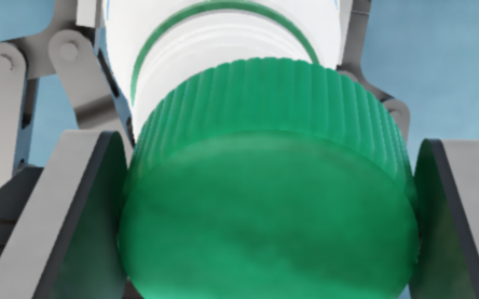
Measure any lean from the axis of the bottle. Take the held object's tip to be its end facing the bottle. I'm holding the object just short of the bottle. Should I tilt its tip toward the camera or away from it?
Away from the camera.
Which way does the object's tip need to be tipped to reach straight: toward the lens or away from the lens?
Away from the lens, by 3°.
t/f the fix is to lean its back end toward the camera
true
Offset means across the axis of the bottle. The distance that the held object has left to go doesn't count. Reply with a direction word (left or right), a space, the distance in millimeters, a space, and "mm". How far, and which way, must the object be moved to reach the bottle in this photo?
left 5.7 mm
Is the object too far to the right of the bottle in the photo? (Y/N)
Y
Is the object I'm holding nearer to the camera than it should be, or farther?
It's nearer than it should be.
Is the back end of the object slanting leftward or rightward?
It slants leftward.
